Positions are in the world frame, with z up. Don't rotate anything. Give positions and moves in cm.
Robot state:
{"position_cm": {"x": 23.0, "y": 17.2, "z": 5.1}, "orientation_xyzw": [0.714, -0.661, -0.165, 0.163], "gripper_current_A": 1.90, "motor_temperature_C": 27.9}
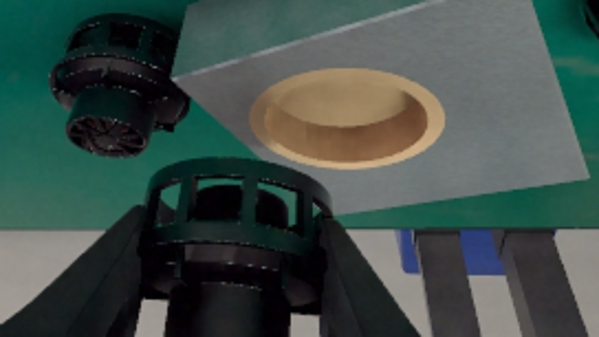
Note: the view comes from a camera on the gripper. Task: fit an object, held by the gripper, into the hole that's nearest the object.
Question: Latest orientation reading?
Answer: [0.714, -0.661, -0.165, 0.163]

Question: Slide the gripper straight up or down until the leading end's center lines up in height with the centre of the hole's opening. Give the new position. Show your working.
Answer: Now at {"x": 23.0, "y": 17.2, "z": 5.1}
Move by {"x": 0.0, "y": 0.0, "z": -2.1}
x: 23.0 + 0.0 = 23.0
y: 17.2 + 0.0 = 17.2
z: 5.1 - 2.1 = 3.0
So: {"x": 23.0, "y": 17.2, "z": 3.0}
